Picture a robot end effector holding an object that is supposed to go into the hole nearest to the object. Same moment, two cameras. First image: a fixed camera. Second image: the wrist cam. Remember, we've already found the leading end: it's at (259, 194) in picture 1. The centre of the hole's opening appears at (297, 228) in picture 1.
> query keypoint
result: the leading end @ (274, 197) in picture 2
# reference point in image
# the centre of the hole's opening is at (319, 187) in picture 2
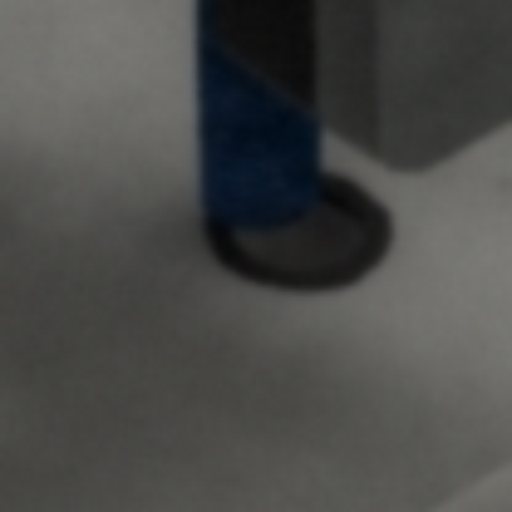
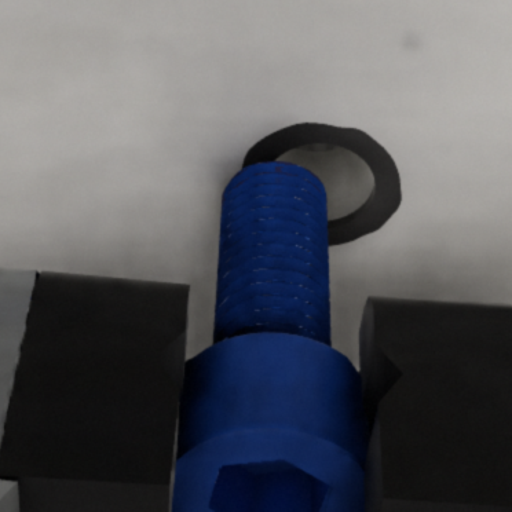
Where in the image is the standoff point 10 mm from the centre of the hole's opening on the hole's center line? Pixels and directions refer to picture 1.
(299, 109)
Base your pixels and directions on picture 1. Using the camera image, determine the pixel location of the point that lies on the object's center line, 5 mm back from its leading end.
(259, 136)
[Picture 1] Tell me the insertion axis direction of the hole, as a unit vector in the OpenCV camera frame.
[0.07, 0.81, 0.58]
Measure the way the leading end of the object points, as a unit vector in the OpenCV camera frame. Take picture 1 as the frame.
[0.07, 0.81, 0.58]
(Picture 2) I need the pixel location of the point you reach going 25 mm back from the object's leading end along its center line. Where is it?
(267, 453)
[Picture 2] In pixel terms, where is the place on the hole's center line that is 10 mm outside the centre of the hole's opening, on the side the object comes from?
(320, 275)
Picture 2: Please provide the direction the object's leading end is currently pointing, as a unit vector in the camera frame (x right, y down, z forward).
[0.00, -0.60, 0.80]
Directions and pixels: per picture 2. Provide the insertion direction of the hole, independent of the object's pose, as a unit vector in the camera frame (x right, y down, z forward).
[0.00, -0.60, 0.80]
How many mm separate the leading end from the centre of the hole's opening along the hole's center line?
1.0 mm
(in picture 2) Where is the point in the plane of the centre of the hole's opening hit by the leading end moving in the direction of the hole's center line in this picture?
(274, 188)
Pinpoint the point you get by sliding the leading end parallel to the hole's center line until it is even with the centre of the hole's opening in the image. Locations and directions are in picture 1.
(259, 205)
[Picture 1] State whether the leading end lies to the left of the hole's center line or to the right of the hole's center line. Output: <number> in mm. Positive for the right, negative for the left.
-2.6
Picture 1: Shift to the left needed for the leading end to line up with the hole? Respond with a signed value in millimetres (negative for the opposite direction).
-2.6
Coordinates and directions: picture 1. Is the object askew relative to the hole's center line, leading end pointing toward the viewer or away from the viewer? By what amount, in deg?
0°
